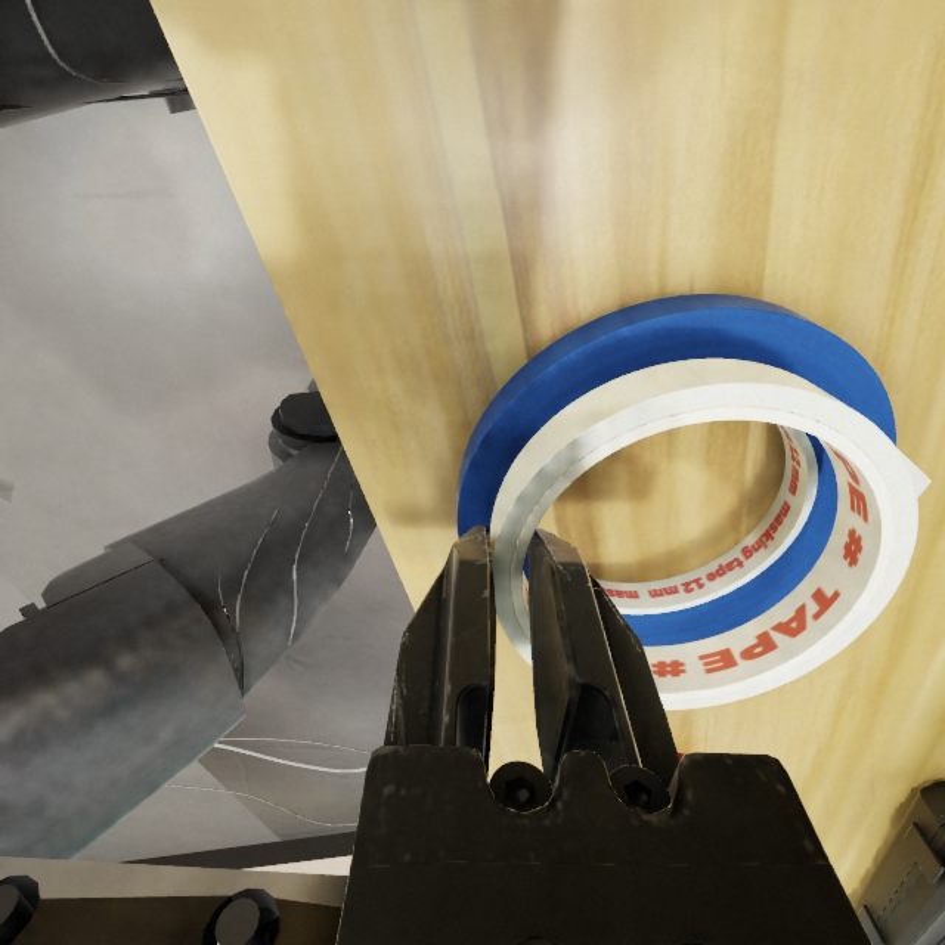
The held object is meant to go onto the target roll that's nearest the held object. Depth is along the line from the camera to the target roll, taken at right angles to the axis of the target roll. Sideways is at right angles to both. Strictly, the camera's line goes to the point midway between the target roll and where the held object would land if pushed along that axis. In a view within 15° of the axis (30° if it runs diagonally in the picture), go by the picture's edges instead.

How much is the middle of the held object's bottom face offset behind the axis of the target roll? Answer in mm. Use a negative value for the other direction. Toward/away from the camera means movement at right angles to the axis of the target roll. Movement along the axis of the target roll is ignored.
-10
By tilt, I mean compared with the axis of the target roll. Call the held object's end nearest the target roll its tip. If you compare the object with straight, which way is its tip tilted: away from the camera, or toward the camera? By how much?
Away from the camera, 6.0 degrees
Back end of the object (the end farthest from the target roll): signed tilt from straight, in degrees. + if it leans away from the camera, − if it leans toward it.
-6.0°
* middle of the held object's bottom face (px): (678, 534)
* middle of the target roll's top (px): (668, 520)
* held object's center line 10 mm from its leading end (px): (692, 560)
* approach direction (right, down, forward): [-0.03, -0.57, 0.82]
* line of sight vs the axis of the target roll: 44.9°
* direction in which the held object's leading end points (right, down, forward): [0.02, -0.49, 0.87]
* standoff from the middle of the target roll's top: 16 mm
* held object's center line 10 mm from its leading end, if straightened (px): (694, 563)
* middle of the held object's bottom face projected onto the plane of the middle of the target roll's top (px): (657, 495)
